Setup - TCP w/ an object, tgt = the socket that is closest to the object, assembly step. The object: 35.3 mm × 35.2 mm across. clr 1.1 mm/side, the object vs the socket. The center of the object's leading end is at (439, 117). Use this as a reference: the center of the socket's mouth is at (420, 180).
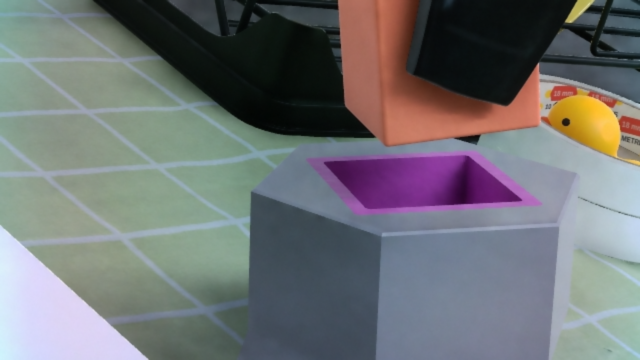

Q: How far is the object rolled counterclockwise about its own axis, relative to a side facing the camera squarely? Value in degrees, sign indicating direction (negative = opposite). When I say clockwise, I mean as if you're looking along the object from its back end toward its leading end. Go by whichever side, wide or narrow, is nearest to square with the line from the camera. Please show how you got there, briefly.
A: Across its leading end, its midline runs from (363, 127) to (514, 107)
Square to the camera, that would run from (360, 121) to (519, 113)
So it's rolled about 17° counterclockwise
So: 17

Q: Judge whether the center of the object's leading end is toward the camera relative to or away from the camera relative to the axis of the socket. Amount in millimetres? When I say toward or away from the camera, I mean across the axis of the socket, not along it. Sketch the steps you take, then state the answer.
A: Leading end at (439, 117), socket at (420, 180)
Gap along the axis ≈ 19.4 mm
Pushed straight in, it lands at (434, 200)
Its miss has a component of 18.9 px toward the camera
Scale that way ≈ 1.29 px/mm
Offset = 18.9 / 1.29 = 14.7 mm
So: Toward, 14.7 mm

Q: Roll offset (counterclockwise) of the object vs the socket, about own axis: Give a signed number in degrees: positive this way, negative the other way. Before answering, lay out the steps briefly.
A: Across its leading end, its midline runs from (363, 127) to (514, 107)
Matched to the socket, that would run from (364, 128) to (513, 106)
So it's rolled about 2° clockwise
So: -2

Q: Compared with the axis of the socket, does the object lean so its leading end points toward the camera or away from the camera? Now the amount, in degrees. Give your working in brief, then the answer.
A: Leading end at (439, 117)
10 mm back along its center line: (437, 73)
If it were straight, that would be at (442, 73)
The difference has a component of 0.3 px toward the camera
At about 1.04 px/mm, that's 0.3 / 1.04 = 0.3 mm
Its back end leans asin(0.3 / 10) = 2° that way, so its leading end points away from the camera
So: Away, 2°

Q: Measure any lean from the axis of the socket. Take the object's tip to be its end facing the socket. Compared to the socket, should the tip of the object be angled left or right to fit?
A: Left.
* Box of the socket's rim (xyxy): [322, 155, 524, 209]
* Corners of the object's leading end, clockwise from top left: (343, 107), (488, 88), (542, 127), (384, 149)
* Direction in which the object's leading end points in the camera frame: [0.07, 0.95, 0.31]
